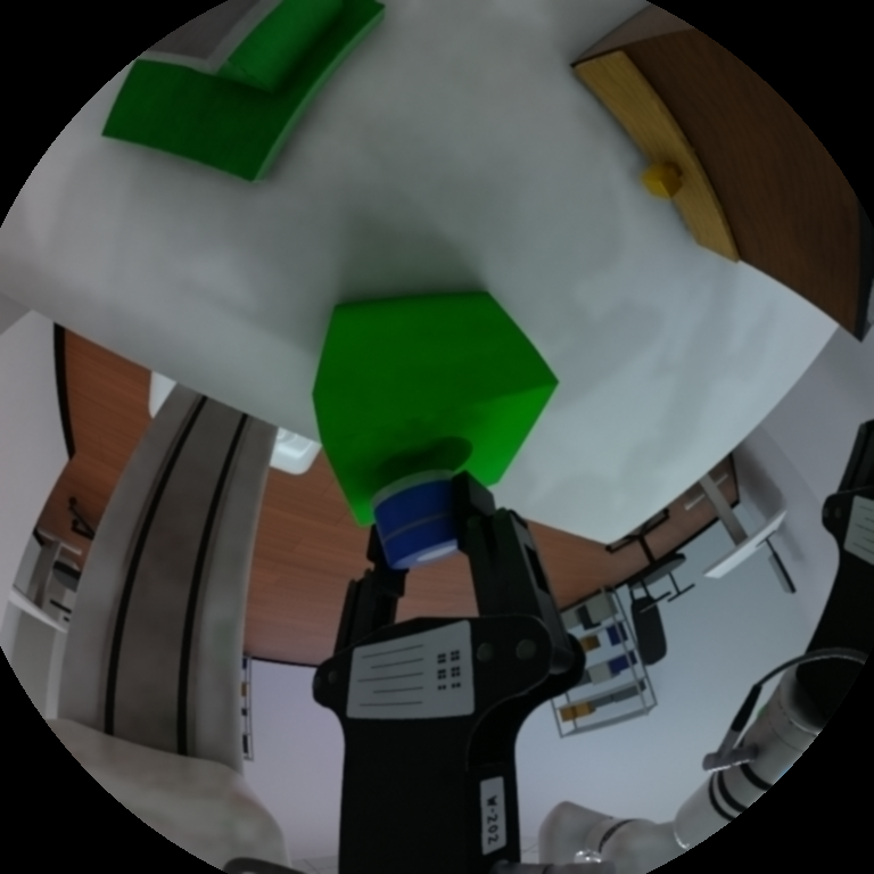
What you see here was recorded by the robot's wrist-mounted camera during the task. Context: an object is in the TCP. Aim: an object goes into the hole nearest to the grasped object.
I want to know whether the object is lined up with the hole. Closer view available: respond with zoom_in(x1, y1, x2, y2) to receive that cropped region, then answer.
zoom_in(250, 410, 510, 670)
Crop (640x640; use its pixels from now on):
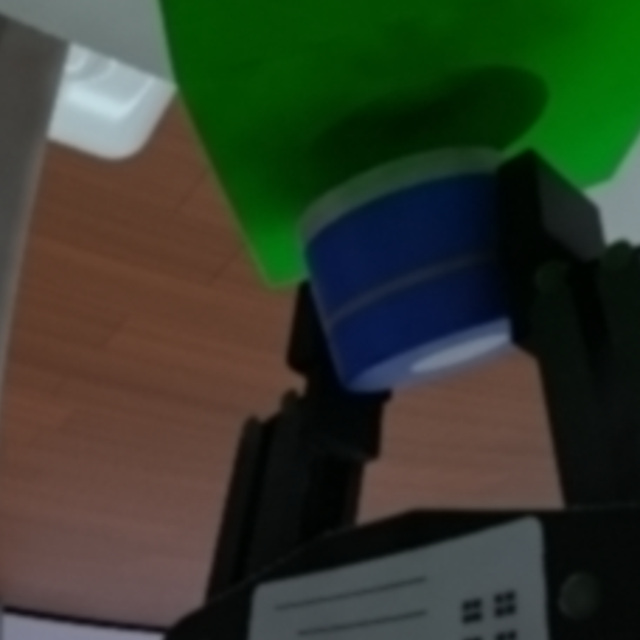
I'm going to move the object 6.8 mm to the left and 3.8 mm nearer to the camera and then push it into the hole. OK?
Not yet. That move goes the wrong way. Shift the object 6.8 mm to the right and 3.8 mm nearer to the camera. Then slide it straight in.
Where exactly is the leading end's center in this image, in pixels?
[406, 201]
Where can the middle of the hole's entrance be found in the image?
[427, 140]
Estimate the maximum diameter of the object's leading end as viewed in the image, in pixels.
226 px
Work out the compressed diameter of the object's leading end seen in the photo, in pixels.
77 px
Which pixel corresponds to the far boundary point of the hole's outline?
[440, 182]
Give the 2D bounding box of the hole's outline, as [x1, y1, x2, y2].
[300, 65, 548, 200]
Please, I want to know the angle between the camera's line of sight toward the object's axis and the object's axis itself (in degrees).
70°
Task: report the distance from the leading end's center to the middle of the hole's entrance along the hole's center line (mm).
7.6 mm
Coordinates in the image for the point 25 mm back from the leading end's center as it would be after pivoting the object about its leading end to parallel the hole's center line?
[457, 341]
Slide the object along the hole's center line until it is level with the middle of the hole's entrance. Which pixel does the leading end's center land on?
[391, 162]
